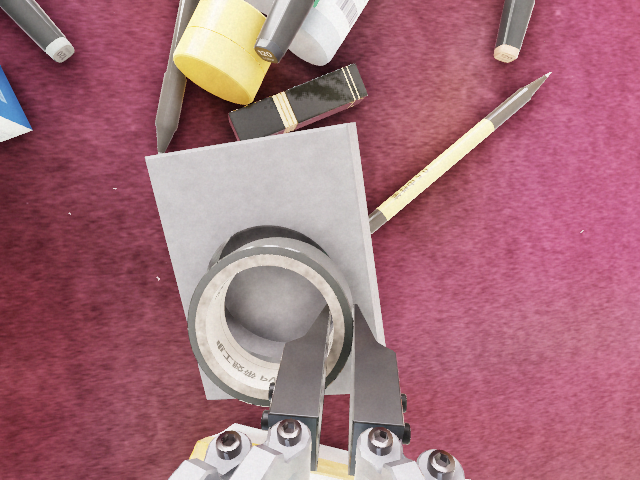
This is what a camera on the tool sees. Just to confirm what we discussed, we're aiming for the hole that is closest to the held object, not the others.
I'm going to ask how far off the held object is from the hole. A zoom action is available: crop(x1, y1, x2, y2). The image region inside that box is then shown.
crop(170, 130, 470, 430)
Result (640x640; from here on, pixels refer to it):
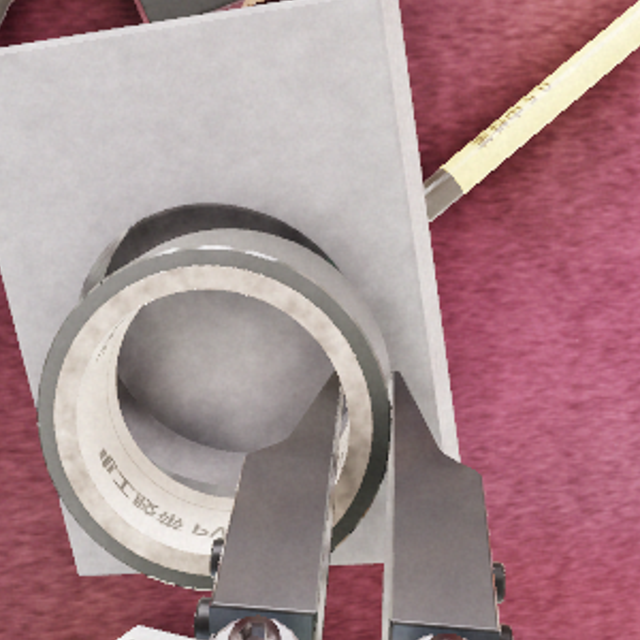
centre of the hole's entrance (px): (218, 350)
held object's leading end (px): (233, 384)
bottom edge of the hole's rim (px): (223, 485)
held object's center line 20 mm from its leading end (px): (213, 420)
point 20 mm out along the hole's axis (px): (188, 396)
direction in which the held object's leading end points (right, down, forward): [0.07, -0.13, 0.99]
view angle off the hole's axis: 28°
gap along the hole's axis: 8 mm
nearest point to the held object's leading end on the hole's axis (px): (206, 368)
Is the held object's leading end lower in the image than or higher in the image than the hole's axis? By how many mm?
lower, 3 mm
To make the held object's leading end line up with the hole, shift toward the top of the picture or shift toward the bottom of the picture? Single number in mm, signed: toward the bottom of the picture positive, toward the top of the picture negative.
-3
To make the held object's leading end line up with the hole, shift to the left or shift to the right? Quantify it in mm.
left, 5 mm
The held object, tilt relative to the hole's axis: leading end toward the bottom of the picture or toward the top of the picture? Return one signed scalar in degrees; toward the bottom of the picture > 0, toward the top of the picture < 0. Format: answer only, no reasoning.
8
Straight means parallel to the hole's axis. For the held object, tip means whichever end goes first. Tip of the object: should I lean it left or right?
Right.
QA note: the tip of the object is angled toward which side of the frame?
Left
